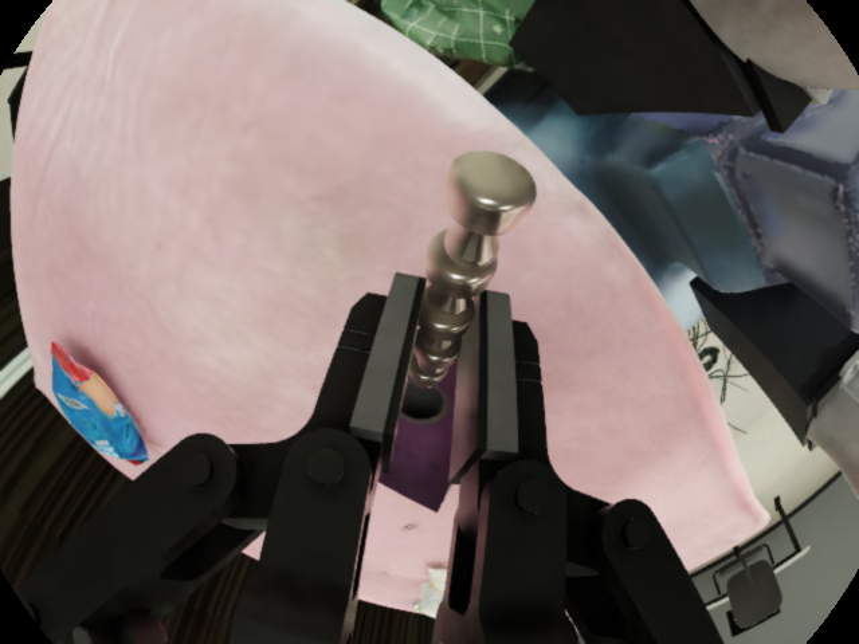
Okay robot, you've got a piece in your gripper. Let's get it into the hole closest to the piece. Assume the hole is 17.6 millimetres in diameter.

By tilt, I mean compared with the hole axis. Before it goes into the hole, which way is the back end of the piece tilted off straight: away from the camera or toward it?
The back end is tilted 31° toward the camera.
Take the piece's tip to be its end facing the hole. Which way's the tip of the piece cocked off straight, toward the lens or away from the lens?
Away
